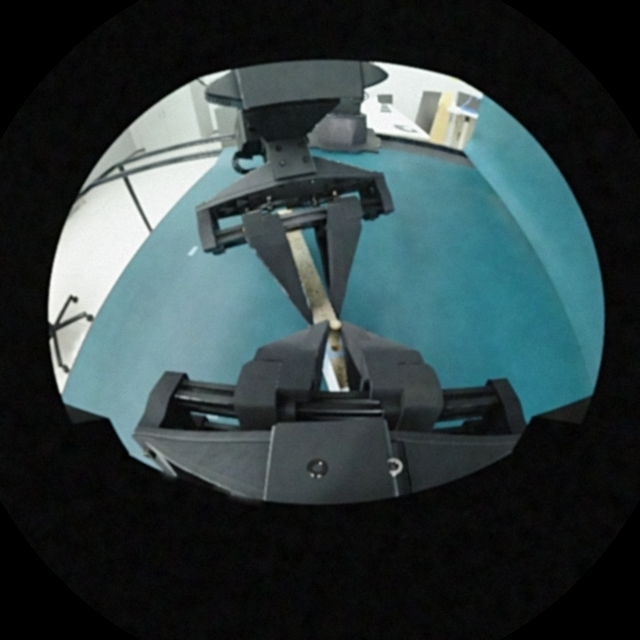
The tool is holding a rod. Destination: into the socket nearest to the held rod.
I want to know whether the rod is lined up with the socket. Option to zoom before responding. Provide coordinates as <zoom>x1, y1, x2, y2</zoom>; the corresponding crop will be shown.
<zoom>280, 290, 380, 390</zoom>
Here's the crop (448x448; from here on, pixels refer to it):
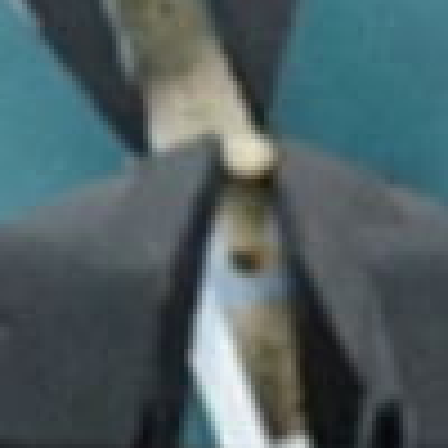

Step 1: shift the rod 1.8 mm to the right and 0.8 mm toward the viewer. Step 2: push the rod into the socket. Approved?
Yes. It's already straight, so go ahead.

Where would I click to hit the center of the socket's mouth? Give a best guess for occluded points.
[250, 255]

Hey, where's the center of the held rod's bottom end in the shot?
[242, 234]

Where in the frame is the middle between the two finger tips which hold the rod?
[248, 148]

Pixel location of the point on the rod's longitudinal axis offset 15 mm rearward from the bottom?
[246, 189]

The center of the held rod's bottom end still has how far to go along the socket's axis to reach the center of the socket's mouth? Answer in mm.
5.7 mm

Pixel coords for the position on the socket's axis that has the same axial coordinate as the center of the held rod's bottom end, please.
[252, 239]

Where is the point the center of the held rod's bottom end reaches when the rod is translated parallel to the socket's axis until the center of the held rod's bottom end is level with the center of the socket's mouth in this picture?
[240, 250]
